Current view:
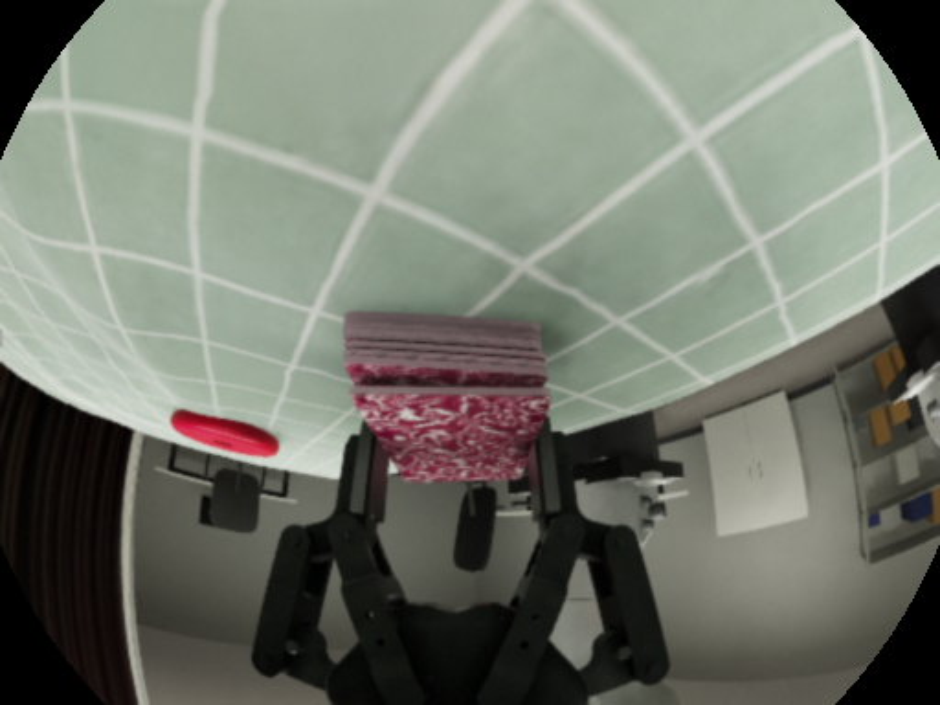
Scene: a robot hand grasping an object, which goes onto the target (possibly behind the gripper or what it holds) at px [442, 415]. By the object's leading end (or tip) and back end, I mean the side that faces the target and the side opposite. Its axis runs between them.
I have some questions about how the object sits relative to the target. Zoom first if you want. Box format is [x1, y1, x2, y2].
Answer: [150, 90, 650, 590]
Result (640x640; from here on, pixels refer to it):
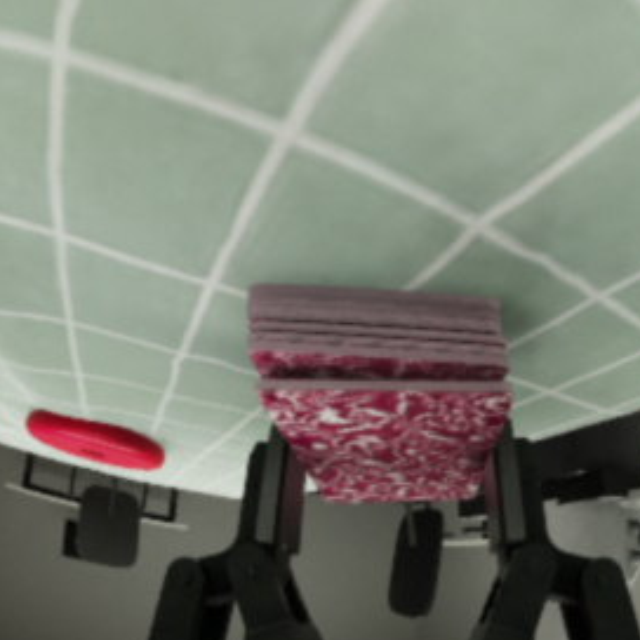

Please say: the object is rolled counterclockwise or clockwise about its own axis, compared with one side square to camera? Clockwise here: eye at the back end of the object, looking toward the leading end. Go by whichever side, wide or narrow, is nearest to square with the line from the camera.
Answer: counterclockwise

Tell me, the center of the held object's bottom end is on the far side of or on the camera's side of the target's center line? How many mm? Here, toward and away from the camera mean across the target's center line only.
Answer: Unclear from this view: probably between 4 mm to the camera's side and 7 mm to the far side. I'd look again from closer, or from another side.

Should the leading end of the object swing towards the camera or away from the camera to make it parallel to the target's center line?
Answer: towards

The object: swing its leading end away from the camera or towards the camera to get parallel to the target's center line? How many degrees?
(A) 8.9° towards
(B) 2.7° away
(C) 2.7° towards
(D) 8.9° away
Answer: A

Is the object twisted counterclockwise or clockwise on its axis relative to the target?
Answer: counterclockwise

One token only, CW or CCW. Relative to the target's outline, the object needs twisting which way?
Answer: CW

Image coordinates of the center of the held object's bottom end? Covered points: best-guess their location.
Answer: (391, 452)

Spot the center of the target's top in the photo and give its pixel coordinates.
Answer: (374, 416)

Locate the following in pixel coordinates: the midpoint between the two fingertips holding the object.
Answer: (391, 441)

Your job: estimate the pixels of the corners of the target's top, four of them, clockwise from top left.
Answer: (241, 347), (516, 359), (446, 451), (297, 445)

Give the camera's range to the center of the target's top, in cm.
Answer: 13.4 cm

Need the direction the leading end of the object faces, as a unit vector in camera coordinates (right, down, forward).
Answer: [0.00, -0.81, 0.59]

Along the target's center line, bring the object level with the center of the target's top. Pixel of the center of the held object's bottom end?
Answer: (392, 420)

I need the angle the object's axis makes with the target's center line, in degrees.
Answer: 8.9°
